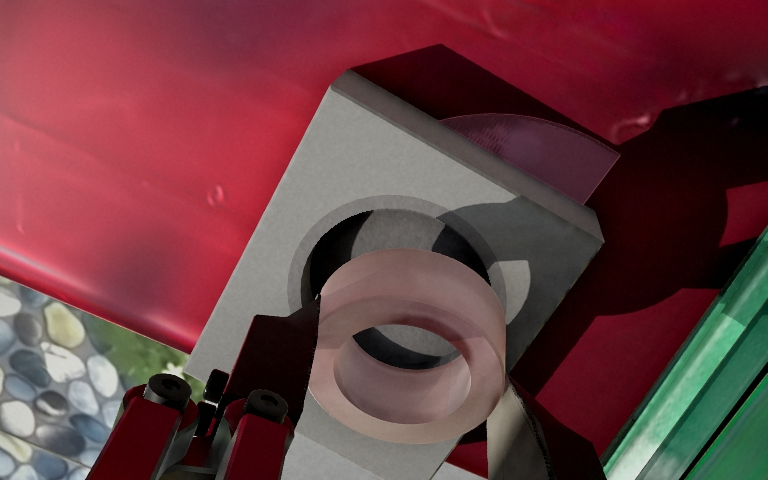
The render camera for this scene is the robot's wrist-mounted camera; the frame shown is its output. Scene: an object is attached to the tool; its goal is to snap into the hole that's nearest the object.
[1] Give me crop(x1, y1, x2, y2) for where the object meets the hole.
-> crop(240, 110, 610, 480)
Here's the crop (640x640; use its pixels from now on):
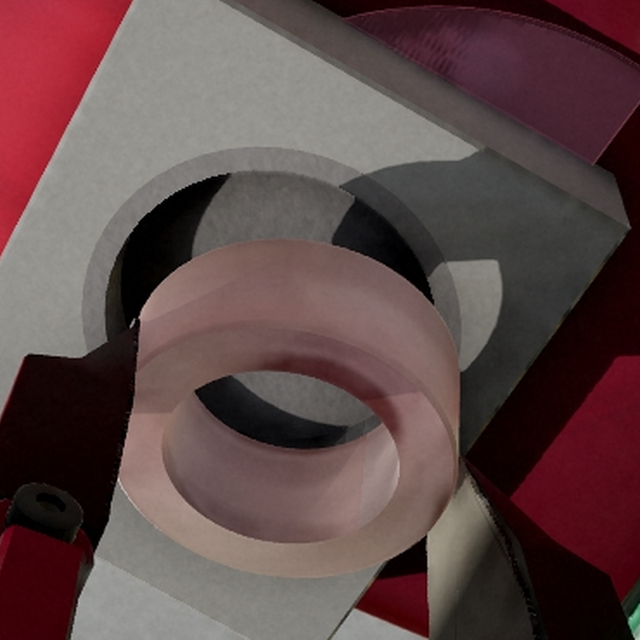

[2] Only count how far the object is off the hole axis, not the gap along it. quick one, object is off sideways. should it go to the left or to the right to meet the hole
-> to the left

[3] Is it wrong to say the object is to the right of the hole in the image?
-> No

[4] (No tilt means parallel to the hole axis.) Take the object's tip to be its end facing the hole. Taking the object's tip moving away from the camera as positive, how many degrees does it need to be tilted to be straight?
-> 14°

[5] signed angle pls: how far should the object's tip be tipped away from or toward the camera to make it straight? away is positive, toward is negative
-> +14°

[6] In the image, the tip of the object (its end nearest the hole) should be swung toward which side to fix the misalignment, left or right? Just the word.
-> right

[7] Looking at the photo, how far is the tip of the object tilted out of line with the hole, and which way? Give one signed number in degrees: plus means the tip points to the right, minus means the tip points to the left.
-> -3°

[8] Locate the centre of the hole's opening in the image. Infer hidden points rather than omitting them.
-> [268, 328]

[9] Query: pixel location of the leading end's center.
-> [294, 368]

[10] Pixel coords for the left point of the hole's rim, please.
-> [107, 284]

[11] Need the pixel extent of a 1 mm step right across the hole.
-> 7.4

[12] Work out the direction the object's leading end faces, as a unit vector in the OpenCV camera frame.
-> [0.13, -0.58, 0.81]

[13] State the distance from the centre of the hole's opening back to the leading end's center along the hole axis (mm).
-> 11.2 mm

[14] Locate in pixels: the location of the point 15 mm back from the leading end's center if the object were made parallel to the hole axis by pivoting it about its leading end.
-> [280, 426]

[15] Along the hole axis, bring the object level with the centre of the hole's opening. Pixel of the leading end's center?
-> [303, 331]

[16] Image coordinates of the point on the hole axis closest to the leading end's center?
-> [257, 366]

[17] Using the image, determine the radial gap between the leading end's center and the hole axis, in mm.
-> 4.8 mm
